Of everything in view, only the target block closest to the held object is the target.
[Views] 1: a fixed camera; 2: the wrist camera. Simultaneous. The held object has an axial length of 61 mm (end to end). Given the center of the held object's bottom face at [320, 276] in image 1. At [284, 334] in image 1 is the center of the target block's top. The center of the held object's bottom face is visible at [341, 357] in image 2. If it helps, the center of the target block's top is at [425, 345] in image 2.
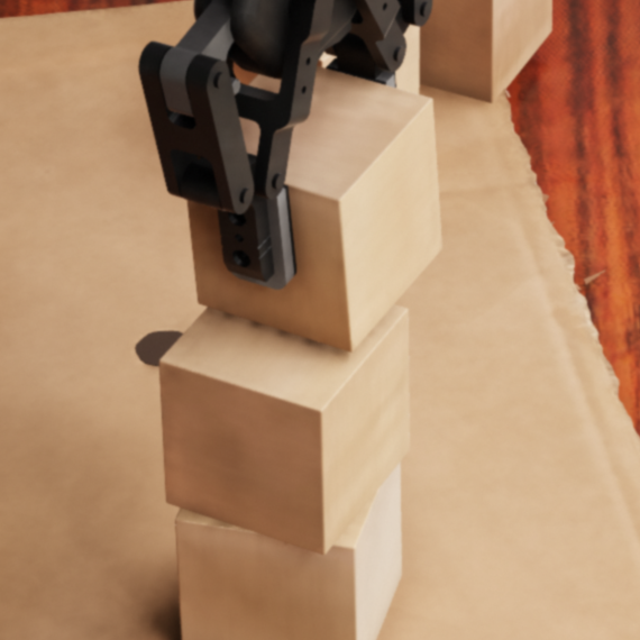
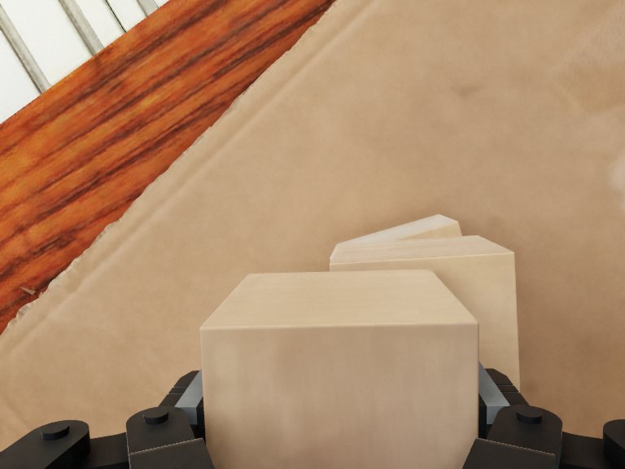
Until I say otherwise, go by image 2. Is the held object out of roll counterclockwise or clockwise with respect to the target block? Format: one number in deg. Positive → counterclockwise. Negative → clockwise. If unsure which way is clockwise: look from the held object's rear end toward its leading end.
-2
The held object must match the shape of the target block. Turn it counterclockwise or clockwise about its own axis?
Counterclockwise
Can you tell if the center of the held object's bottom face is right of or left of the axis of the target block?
Left
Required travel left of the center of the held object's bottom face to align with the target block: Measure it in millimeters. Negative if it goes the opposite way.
-28.0
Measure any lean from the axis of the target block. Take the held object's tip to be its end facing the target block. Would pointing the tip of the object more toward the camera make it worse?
Yes
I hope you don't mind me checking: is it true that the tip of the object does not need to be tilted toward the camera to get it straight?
Yes
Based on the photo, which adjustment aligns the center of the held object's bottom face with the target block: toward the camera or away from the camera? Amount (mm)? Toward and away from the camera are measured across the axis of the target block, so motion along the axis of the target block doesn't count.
Toward, 1.3 mm
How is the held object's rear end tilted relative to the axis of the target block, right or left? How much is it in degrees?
Right, 3 deg
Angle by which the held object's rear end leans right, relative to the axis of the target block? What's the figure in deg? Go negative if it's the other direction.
+3
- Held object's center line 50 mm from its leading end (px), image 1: [309, 152]
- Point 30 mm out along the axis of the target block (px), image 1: [282, 258]
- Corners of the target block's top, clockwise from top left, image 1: [248, 259], [410, 307], [322, 412], [156, 360]
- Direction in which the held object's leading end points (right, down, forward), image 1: [0.08, 0.79, 0.61]
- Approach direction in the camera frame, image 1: [0.03, 0.81, 0.58]
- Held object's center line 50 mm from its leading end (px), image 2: [340, 430]
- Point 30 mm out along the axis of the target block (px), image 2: [436, 377]
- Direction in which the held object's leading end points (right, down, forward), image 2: [0.05, -0.12, 0.99]
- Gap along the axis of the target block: 3.8 mm
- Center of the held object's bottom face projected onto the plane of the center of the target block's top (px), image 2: [341, 353]
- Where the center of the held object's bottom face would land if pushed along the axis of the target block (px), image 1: [320, 286]
